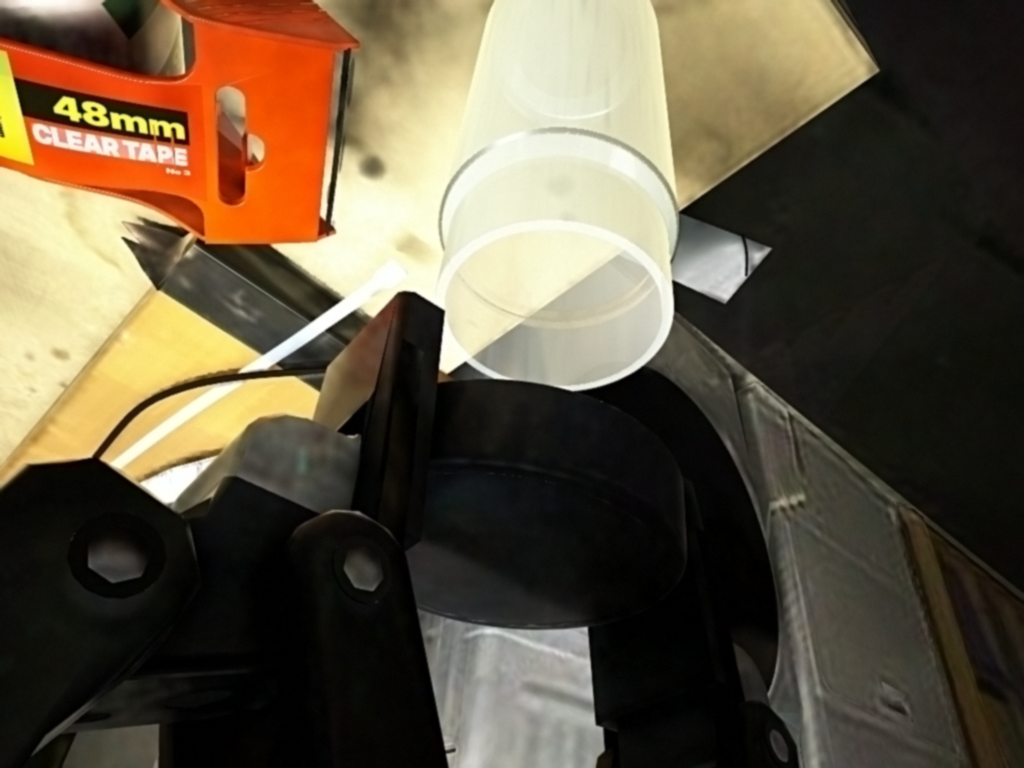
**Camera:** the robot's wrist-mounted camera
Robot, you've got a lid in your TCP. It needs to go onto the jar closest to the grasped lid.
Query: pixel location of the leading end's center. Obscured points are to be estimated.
[509, 487]
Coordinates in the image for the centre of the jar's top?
[552, 316]
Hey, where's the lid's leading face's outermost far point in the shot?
[505, 562]
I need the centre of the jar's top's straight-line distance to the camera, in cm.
12.1 cm
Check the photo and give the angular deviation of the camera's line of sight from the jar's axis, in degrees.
45°
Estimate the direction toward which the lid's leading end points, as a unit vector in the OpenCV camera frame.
[0.10, -0.76, 0.64]
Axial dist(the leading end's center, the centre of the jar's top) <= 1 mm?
No
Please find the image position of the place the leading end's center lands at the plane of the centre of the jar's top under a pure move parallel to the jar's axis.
[524, 338]
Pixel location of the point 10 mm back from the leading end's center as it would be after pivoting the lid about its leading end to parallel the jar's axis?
[503, 548]
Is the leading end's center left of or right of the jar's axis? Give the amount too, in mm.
Left, 4.5 mm
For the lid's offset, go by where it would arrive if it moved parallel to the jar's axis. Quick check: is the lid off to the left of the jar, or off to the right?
It's off to the left.
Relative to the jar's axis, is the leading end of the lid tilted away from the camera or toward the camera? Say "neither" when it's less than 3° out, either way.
neither
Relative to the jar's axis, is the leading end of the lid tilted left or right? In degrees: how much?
Right, 1°
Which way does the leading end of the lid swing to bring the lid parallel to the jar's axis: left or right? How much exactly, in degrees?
Left, 1°
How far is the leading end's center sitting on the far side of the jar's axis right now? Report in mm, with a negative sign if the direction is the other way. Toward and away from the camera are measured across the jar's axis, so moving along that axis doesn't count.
6.0
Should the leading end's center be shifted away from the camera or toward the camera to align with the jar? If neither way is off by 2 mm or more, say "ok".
Toward
